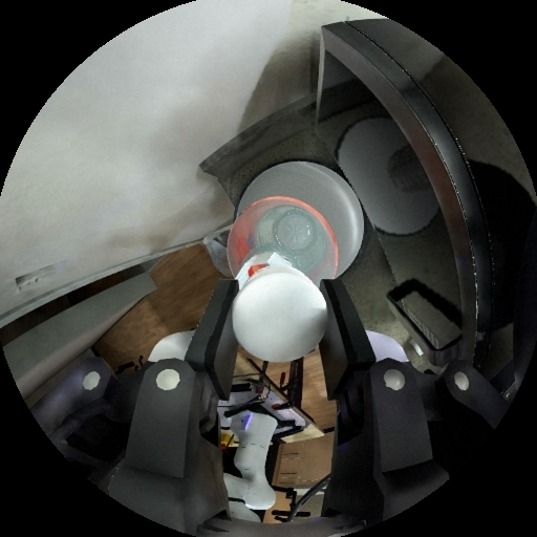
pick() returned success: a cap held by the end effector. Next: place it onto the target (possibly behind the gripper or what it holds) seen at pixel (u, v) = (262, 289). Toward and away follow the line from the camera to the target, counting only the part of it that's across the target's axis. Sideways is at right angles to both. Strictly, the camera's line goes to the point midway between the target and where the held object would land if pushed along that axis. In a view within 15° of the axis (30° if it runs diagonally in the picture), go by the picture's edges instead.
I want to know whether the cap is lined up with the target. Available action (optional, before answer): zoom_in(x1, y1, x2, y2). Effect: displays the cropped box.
zoom_in(190, 190, 370, 370)
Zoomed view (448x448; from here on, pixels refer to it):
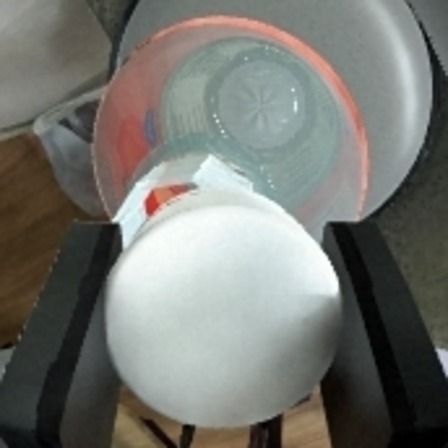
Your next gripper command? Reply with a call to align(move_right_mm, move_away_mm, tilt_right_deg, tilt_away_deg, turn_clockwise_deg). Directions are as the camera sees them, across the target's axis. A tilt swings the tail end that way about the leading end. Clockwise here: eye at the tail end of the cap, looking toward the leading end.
align(-8.3, -1.3, -3, 12, 0)
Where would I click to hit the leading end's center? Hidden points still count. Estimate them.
(220, 282)
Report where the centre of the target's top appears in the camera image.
(180, 246)
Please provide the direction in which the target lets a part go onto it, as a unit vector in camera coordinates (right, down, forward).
[0.17, -0.26, 0.95]
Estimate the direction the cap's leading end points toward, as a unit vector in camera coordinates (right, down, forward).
[0.04, -0.09, 0.99]
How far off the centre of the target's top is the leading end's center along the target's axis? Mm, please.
4 mm
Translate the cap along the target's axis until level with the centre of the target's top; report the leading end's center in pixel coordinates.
(223, 271)
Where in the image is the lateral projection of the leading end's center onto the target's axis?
(175, 256)
